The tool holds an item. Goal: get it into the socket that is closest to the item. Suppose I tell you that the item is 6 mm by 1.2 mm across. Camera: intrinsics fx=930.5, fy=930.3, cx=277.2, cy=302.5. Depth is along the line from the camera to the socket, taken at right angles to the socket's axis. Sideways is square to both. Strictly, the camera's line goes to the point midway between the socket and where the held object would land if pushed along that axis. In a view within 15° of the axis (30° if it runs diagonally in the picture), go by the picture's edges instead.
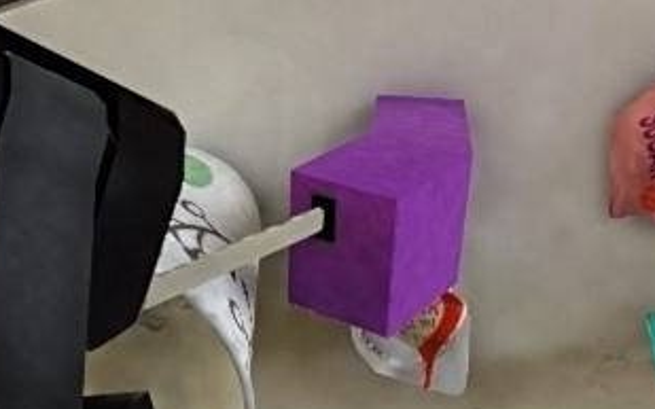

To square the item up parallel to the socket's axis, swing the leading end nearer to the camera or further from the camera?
nearer
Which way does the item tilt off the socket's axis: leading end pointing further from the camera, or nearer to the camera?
further
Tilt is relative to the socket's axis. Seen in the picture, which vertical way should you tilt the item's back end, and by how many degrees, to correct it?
Down, 4°
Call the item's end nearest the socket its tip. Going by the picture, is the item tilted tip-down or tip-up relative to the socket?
tip-down
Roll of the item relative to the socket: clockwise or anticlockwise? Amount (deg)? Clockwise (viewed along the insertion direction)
Unclear from this view: probably between 4 degrees clockwise and 24 degrees anticlockwise. A closer look or another angle would help.
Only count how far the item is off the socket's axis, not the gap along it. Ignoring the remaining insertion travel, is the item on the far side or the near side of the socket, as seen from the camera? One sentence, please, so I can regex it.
It is on the near side.
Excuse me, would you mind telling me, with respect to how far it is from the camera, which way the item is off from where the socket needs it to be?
Too near the camera
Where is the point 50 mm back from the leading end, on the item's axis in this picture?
(186, 277)
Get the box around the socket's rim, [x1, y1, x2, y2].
[310, 193, 335, 243]
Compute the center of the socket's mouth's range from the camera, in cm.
24.0 cm
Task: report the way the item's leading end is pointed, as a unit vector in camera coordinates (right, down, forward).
[0.60, -0.31, 0.73]
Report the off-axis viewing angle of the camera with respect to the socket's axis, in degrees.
40 degrees
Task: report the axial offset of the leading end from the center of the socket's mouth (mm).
5.9 mm
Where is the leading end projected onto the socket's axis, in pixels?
(310, 225)
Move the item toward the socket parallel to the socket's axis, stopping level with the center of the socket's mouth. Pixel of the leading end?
(334, 210)
